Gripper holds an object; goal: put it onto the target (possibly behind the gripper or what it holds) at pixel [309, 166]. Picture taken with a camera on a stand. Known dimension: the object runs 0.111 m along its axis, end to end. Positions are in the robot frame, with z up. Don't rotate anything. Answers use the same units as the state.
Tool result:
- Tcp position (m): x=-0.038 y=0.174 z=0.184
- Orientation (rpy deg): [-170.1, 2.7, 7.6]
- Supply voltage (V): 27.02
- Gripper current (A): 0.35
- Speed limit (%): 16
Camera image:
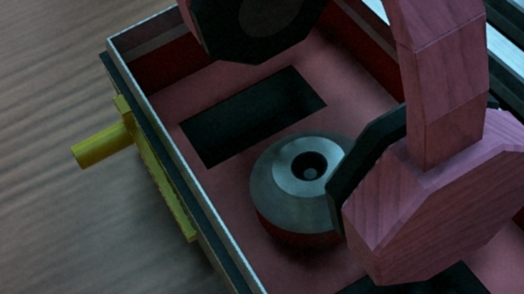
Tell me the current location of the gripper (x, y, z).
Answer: x=-0.038 y=0.174 z=0.184
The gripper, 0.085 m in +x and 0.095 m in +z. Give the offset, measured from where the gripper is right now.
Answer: x=0.085 y=0.000 z=0.095
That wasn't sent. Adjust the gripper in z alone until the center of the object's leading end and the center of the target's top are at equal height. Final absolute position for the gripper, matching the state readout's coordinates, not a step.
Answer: x=-0.038 y=0.174 z=0.176
